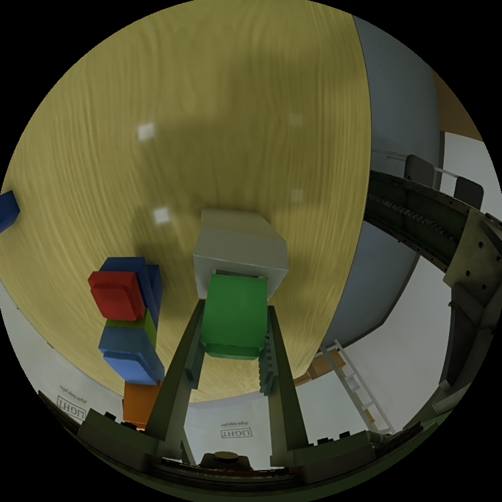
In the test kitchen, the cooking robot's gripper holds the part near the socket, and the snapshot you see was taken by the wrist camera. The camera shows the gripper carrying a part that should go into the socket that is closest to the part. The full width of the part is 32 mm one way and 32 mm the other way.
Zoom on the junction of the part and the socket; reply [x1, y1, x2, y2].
[160, 230, 320, 390]
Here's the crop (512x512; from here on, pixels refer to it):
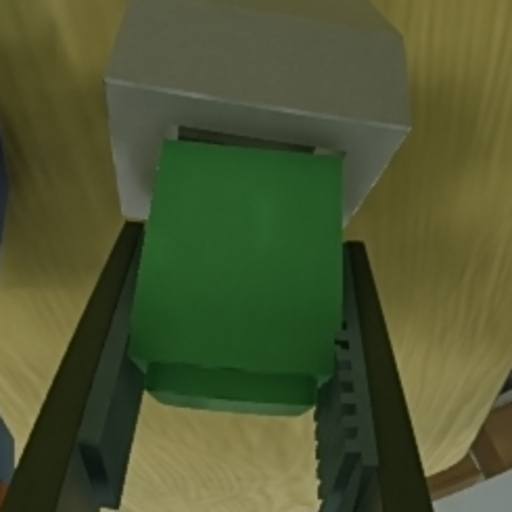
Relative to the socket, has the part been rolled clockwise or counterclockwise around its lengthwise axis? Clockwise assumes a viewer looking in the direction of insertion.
Counterclockwise
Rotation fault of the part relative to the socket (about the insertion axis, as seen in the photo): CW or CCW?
CCW
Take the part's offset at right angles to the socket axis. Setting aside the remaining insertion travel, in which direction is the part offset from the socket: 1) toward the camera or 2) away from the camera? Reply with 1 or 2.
1
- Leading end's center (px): [249, 188]
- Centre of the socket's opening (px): [246, 180]
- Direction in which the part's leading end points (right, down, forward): [0.05, -0.77, 0.64]
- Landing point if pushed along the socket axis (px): [250, 174]
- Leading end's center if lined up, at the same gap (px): [244, 194]
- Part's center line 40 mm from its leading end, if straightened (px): [228, 388]
